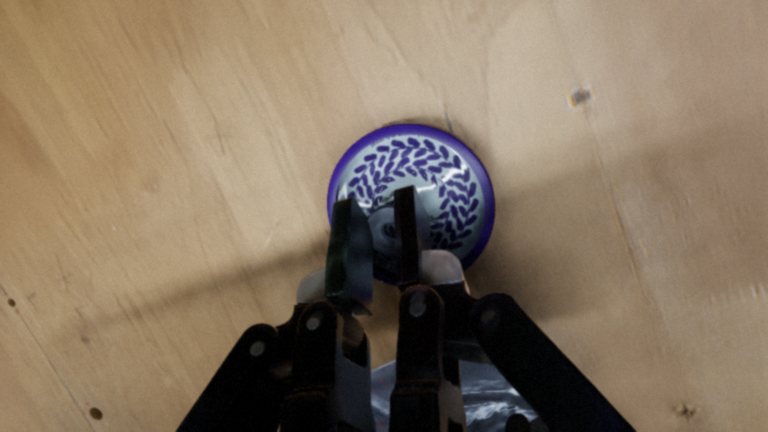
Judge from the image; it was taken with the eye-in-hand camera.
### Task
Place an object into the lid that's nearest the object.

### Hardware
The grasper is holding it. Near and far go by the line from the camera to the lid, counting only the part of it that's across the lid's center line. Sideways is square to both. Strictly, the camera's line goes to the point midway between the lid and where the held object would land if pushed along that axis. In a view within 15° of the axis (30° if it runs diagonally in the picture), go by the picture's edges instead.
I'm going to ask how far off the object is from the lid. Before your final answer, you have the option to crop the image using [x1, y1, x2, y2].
[290, 80, 570, 360]
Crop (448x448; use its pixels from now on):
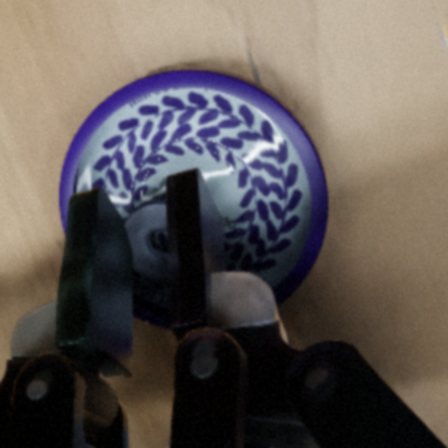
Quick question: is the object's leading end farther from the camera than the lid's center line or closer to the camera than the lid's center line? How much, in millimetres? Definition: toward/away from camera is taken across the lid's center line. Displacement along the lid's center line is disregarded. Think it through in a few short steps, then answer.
Leading end at [164, 239], lid at [188, 209]
Gap along the axis ≈ 4.4 mm
Pushed straight in, it lands at [167, 234]
Its miss has a component of 32.1 px farther from the camera
Scale that way ≈ 3.89 px/mm
Offset = 32.1 / 3.89 = 8.3 mm
So: 8.3 mm farther
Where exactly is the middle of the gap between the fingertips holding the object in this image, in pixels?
[149, 208]
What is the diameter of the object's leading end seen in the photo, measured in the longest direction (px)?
86
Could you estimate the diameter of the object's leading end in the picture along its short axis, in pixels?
77
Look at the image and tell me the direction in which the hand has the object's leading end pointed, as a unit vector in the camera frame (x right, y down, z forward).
[0.20, -0.33, 0.92]
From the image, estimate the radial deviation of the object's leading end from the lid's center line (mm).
8.4
